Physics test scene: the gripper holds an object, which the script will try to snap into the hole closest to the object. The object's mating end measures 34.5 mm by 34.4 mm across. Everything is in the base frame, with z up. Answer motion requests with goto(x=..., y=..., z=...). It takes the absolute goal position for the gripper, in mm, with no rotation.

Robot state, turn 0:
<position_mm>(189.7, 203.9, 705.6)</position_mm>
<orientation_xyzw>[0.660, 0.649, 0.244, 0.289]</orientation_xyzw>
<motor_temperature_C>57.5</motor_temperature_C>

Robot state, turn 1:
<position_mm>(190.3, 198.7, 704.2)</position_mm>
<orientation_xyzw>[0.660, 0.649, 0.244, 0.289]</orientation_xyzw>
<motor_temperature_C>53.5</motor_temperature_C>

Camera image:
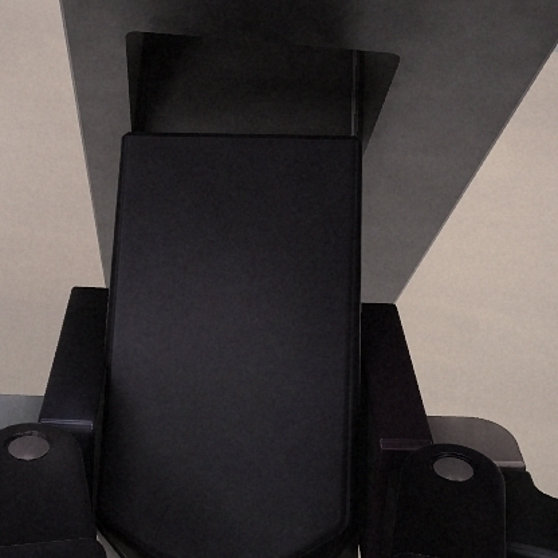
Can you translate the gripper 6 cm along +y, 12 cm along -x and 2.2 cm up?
goto(x=70.3, y=258.7, z=726.2)
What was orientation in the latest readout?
[0.660, 0.649, 0.244, 0.289]
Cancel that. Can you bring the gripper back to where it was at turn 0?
goto(x=189.7, y=203.9, z=705.6)
